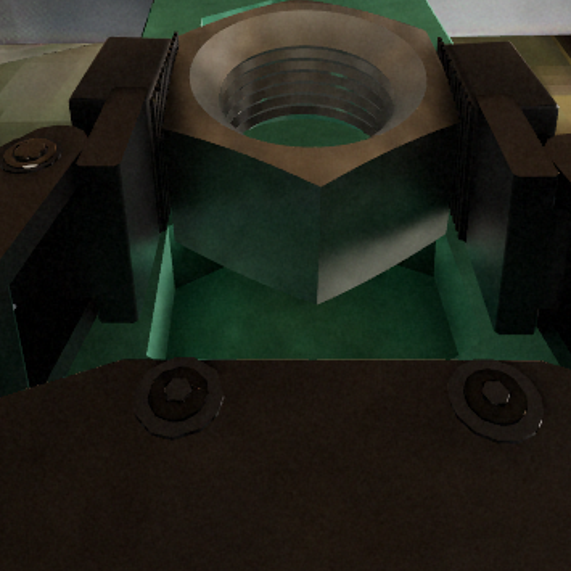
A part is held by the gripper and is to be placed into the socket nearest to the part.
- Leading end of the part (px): [305, 186]
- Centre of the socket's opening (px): [308, 276]
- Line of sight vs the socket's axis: 46.5 degrees
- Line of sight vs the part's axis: 46.2 degrees
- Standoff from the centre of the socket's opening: 7.2 mm
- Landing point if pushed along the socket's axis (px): [306, 229]
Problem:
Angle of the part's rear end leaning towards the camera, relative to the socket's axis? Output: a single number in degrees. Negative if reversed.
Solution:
6.9
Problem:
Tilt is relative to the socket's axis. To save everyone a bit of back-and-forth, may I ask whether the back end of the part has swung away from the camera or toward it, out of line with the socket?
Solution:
Toward
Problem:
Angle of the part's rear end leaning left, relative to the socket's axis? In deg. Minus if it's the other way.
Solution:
-1.8
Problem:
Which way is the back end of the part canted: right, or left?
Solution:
It's canted right.
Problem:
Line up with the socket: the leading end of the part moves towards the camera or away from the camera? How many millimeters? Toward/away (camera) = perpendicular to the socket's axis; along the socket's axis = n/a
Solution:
Towards, 8.8 mm
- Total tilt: 7.1 degrees
